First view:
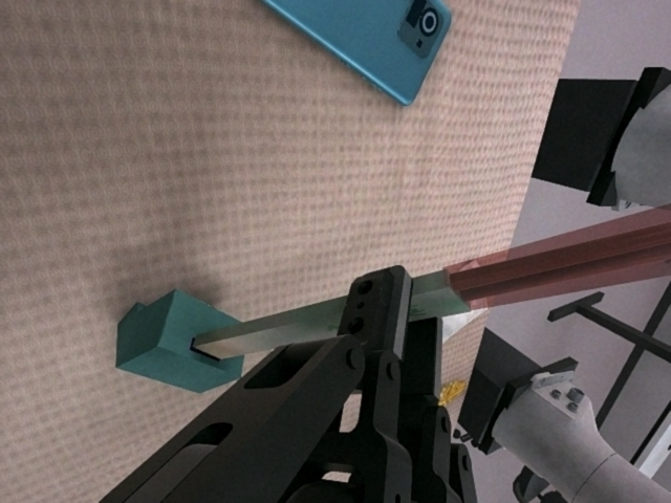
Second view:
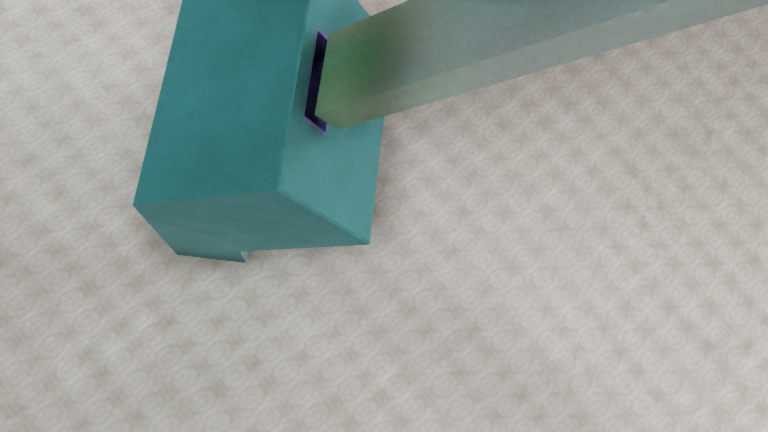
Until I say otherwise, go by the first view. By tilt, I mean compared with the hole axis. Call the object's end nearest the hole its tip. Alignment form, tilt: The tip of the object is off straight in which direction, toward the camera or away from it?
The tip is off straight by 7° away from the camera.
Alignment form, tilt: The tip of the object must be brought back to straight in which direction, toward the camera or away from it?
The tip must be brought back 7° toward the camera.
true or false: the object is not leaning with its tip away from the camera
false
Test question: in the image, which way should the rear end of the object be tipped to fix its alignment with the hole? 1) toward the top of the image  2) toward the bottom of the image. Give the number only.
1
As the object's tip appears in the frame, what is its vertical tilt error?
Tip tilted up
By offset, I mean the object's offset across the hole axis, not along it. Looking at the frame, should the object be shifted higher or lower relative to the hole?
Lower
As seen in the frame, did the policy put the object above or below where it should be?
Above
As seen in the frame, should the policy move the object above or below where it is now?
Below
